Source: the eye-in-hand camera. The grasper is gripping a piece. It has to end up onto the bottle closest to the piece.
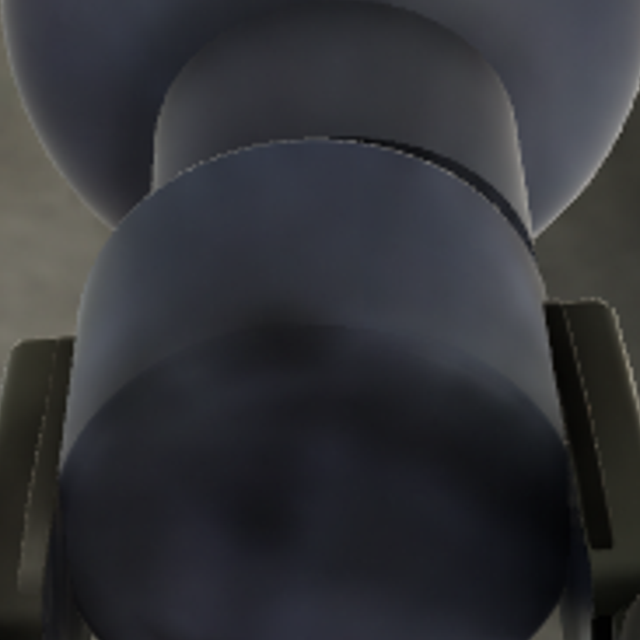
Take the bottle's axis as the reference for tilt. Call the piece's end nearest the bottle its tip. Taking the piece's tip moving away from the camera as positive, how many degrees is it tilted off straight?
6°
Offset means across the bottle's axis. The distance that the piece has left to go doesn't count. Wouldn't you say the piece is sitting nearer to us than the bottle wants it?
Yes
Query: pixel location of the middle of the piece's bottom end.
(314, 332)
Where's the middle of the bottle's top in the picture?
(343, 291)
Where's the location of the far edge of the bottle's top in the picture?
(347, 429)
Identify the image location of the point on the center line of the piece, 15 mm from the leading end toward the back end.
(316, 441)
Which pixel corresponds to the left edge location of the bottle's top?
(145, 298)
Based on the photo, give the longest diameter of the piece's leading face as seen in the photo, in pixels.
469
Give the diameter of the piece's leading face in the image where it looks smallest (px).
374
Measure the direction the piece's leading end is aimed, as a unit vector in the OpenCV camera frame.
[-0.04, -0.50, 0.86]
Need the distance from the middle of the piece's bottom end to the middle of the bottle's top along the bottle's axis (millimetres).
6
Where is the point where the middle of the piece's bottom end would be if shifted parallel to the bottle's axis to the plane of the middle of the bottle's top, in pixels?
(313, 285)
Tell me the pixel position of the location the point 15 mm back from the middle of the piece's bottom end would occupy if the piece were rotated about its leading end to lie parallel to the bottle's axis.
(317, 455)
